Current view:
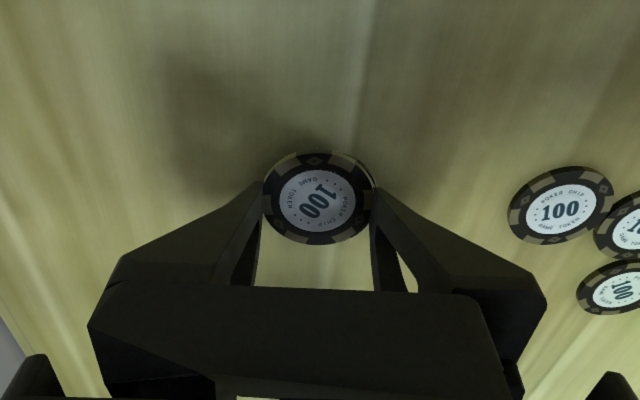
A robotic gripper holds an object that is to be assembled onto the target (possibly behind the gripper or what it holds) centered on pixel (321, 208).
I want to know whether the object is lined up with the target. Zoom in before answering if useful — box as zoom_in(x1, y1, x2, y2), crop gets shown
zoom_in(240, 80, 480, 320)
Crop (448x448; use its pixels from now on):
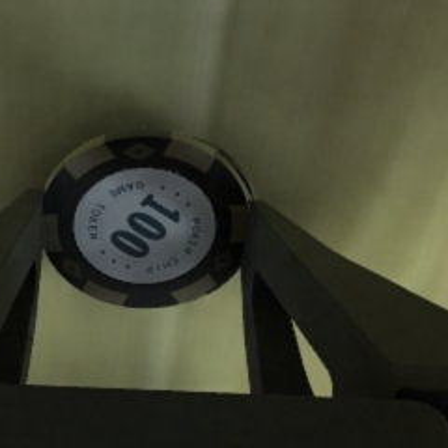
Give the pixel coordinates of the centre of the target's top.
[152, 239]
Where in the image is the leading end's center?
[144, 218]
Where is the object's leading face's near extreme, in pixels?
[142, 127]
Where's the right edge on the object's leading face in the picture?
[249, 216]
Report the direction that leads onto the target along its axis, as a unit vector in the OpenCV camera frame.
[-0.01, -0.65, 0.76]
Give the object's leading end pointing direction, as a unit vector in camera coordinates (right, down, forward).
[-0.01, -0.58, 0.81]
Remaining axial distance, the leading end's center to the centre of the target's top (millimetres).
2.9 mm
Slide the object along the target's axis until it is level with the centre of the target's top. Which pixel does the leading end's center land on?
[144, 209]
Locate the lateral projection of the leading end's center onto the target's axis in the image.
[152, 249]
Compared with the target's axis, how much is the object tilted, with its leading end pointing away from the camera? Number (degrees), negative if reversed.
5
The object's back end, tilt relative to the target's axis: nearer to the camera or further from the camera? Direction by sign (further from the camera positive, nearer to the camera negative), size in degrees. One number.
-5
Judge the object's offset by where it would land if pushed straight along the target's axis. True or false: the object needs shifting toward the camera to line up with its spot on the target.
False
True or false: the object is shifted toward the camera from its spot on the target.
True
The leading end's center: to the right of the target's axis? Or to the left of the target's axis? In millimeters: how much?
Left, 1.5 mm
